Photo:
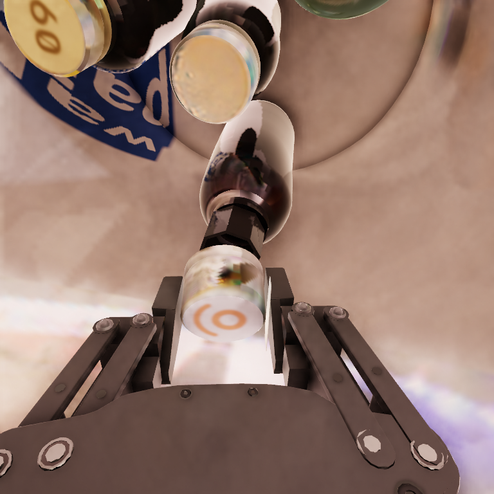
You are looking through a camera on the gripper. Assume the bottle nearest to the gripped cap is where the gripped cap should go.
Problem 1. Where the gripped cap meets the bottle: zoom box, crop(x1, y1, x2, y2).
crop(140, 180, 310, 350)
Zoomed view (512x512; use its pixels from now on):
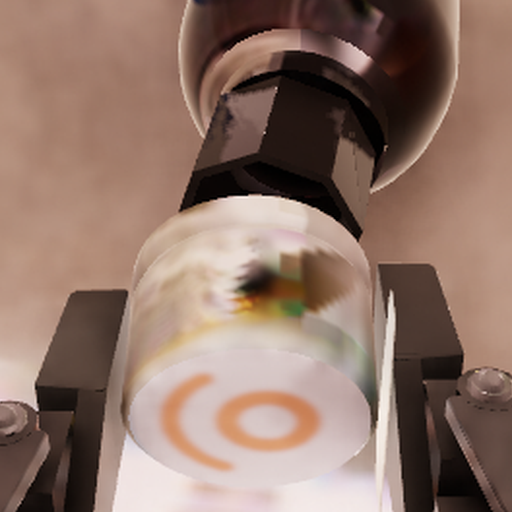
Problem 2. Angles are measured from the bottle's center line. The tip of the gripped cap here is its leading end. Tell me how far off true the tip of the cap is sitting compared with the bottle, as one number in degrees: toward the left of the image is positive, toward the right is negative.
9.8°
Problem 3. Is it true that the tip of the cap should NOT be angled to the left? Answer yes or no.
yes
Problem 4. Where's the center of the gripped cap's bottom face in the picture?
x=253, y=285
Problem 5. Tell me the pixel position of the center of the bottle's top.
x=267, y=226
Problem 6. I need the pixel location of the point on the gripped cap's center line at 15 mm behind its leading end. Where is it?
x=251, y=379
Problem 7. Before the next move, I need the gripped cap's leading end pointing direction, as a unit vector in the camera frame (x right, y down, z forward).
[-0.03, -0.69, 0.73]
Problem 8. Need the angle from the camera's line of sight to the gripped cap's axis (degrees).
48.1 degrees
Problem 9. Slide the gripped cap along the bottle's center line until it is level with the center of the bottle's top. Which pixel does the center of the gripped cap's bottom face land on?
x=269, y=225
